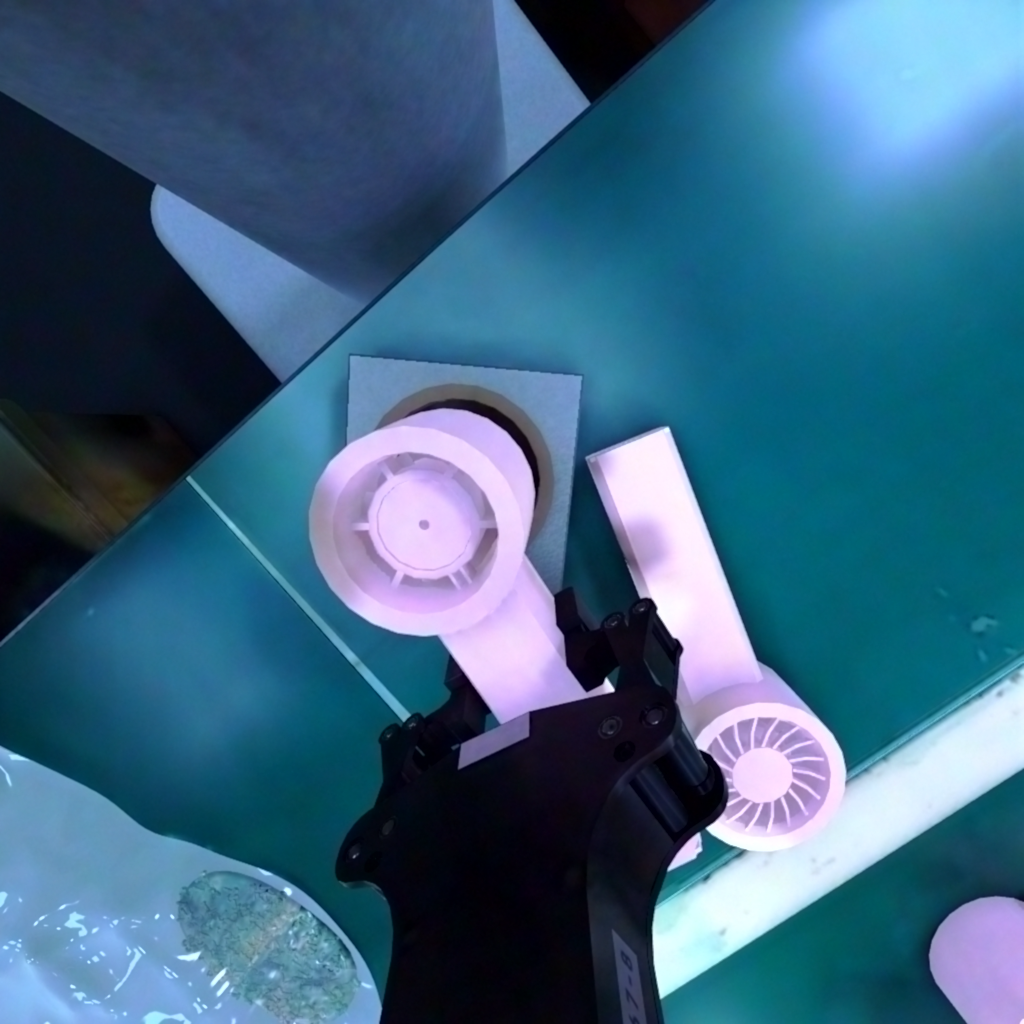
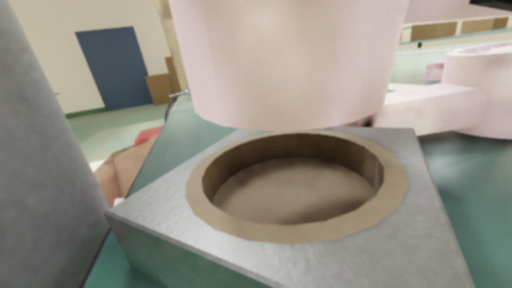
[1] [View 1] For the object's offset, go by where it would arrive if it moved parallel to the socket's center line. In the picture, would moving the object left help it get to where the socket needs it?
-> Yes
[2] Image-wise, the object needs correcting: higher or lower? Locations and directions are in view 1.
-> Higher
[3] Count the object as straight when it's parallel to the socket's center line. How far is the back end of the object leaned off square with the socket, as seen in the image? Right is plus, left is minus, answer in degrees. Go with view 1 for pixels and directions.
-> -4°
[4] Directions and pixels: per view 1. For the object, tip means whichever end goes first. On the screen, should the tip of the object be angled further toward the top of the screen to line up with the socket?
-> No
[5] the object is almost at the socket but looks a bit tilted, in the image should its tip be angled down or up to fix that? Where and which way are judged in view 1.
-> its tip should be angled down.
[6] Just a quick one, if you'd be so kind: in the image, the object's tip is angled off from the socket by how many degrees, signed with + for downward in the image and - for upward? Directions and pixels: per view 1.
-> -6°
